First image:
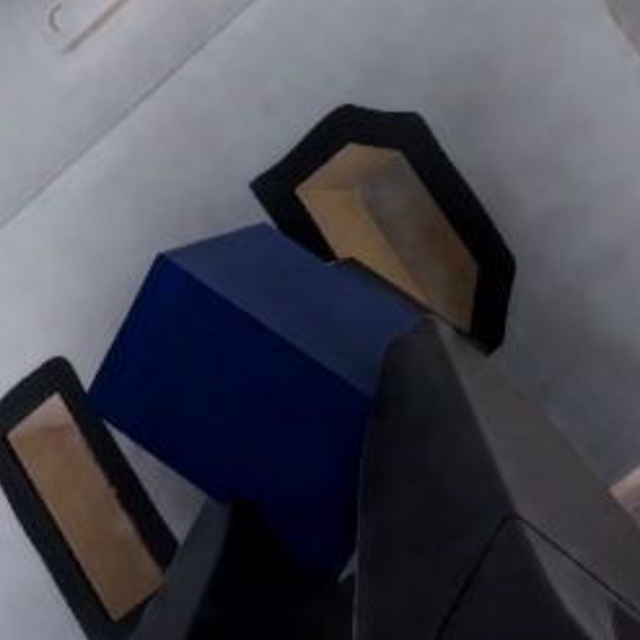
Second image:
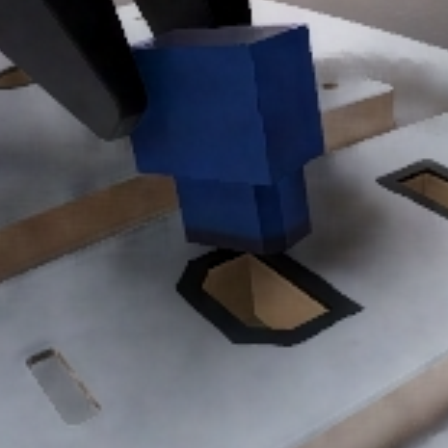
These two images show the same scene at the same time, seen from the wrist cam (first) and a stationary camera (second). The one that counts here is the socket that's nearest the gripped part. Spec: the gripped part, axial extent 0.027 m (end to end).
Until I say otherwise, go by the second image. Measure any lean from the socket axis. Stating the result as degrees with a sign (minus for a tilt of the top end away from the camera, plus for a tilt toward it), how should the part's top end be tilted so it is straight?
+7.0°
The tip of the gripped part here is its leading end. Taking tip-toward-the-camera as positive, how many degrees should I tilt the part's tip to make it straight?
-7.0 degrees
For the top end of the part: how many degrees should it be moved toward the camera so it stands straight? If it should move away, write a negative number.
+7.0°
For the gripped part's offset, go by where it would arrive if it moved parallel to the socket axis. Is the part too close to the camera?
No.
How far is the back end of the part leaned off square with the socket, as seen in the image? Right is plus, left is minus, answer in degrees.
-3.7°
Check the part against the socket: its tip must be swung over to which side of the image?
Left
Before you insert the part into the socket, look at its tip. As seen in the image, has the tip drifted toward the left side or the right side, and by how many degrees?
The right side, 3.7 degrees
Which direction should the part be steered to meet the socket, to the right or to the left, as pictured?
It should be steered to the right.
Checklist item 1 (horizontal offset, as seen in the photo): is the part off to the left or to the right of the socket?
Left
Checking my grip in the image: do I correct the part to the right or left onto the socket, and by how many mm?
Right, 1.1 mm
